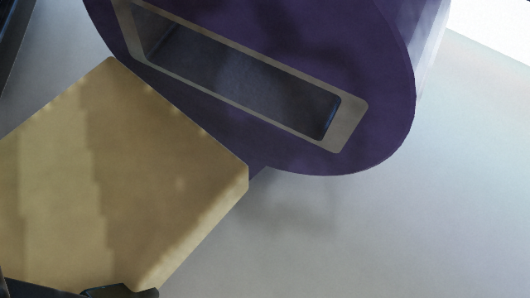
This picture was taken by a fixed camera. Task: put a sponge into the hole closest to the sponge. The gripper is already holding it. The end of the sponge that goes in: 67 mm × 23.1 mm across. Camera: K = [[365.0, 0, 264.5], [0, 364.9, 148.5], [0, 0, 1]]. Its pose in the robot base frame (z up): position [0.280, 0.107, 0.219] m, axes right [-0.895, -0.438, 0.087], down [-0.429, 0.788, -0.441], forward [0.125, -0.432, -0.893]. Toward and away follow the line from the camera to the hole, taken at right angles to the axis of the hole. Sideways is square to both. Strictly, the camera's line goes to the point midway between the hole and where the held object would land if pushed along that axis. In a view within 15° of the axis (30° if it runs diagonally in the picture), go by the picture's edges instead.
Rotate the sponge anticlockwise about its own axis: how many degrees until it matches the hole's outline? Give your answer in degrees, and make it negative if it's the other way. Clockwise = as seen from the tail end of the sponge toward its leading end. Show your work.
Across its leading end, its midline runs from (120, 71) to (250, 178)
Matched to the hole, that would run from (120, 70) to (250, 178)
So it's rolled about 1° anticlockwise
Answer: -1
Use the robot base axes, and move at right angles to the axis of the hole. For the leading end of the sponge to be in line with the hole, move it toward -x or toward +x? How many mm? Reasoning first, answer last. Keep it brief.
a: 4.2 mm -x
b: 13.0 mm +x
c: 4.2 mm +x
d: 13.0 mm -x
Move to the right ≈ 4.8 mm, along [-0.93, 0.00, -0.36]
Move away from the viewer ≈ -23.8 mm, along [0.36, 0.00, -0.93]
x: 4.8 × -0.93 + -23.8 × 0.36 = -13.0 mm
Answer: d
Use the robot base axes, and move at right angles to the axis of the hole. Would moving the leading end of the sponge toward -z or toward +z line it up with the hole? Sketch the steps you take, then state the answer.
Move to the right ≈ 4.8 mm, along [-0.93, 0.00, -0.36]
Move away from the viewer ≈ -23.8 mm, along [0.36, 0.00, -0.93]
z: 4.8 × -0.36 + -23.8 × -0.93 = 20.4 mm
Answer: +z
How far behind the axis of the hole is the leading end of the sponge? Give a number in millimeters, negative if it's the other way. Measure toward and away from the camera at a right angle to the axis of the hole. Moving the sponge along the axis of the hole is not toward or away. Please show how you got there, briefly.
Leading end at (182, 121), hole at (230, 76)
Gap along the axis ≈ 13.2 mm
Pushed straight in, it lands at (200, 95)
Its miss has a component of 33.1 px away from the viewer
Scale that way ≈ 1.39 px/mm
Offset = 33.1 / 1.39 = 23.8 mm
Answer: 23.8
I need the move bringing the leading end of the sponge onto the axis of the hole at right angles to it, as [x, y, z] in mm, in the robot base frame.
[-13.1, 0.0, 20.4]
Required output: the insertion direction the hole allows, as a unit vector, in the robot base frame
[0.00, -1.00, 0.00]
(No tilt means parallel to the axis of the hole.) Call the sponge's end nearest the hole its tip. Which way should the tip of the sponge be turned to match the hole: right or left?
Left
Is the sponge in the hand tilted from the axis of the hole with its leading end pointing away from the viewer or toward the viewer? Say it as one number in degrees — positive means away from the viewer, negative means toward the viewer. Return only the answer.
-8
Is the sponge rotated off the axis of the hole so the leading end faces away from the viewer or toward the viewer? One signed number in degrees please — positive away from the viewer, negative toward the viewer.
-8
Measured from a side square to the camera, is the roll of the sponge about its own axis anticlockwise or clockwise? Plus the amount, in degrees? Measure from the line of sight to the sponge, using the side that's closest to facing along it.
27 degrees anticlockwise
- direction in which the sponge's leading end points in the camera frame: [0.64, -0.69, 0.33]
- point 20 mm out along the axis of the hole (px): (199, 122)
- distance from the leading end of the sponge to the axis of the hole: 24.3 mm
